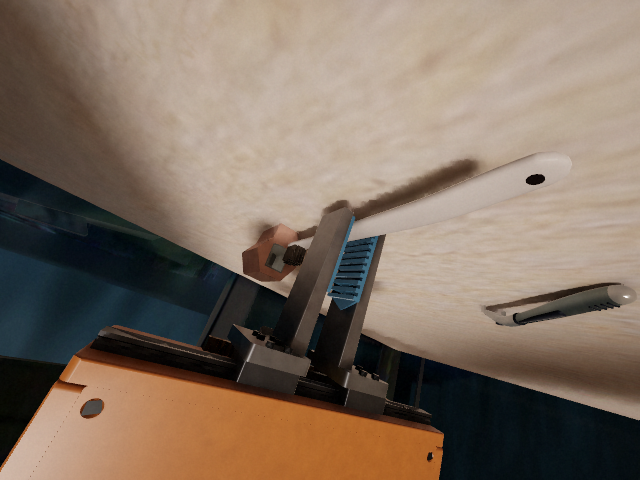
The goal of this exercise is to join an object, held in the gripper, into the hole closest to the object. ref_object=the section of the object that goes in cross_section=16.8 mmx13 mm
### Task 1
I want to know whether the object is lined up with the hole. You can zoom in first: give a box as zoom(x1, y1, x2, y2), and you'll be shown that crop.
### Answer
zoom(260, 210, 360, 310)
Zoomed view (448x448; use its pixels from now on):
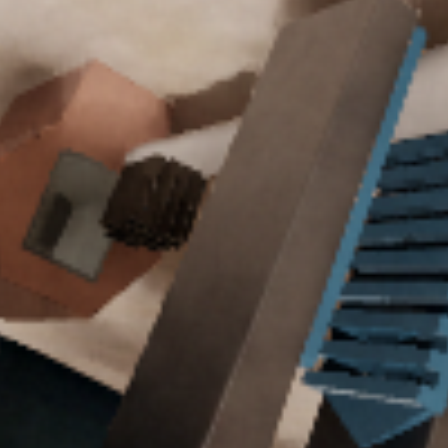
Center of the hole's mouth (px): (80, 214)
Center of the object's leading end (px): (131, 203)
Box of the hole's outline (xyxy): [24, 150, 133, 278]
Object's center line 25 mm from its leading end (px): (191, 187)
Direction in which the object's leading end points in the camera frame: [-0.51, 0.16, 0.84]
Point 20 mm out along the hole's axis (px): (125, 204)
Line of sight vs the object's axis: 24 deg
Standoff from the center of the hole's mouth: 19.7 mm
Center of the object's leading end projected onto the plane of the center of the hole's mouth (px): (87, 212)
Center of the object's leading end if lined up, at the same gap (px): (124, 205)

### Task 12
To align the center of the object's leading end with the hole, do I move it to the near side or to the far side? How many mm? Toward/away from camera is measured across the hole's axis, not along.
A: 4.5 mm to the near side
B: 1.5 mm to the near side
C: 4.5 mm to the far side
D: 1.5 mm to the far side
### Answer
B

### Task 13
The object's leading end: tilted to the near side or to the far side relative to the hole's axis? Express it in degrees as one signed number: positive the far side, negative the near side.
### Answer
3

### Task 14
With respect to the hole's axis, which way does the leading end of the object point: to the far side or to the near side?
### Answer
Far side
